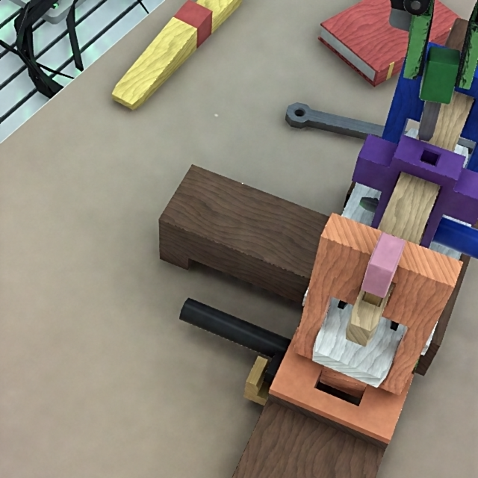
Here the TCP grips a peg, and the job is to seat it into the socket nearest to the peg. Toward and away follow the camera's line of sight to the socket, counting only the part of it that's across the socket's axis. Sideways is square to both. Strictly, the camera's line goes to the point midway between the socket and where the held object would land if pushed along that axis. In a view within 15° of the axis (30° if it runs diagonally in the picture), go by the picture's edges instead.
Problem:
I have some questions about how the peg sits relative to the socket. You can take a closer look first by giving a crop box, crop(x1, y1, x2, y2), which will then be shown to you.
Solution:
crop(360, 90, 460, 190)
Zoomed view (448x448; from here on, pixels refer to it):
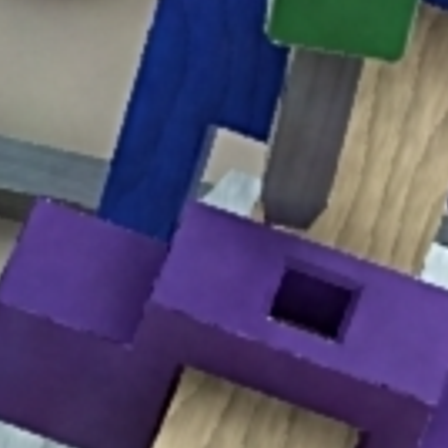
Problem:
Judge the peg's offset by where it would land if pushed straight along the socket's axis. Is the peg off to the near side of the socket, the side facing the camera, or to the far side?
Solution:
far
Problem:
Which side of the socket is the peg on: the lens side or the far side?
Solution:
the far side
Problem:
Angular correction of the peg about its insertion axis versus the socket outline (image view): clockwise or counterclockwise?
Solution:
clockwise
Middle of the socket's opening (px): [311, 299]
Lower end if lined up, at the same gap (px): [318, 279]
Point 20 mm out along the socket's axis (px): [352, 187]
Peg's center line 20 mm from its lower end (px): [321, 78]
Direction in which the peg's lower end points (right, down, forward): [-0.05, 0.72, 0.69]
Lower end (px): [287, 216]
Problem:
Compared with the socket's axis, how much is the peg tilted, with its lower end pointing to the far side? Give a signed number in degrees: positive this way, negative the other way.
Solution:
-10.7
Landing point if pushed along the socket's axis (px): [280, 236]
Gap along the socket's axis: 3.6 mm
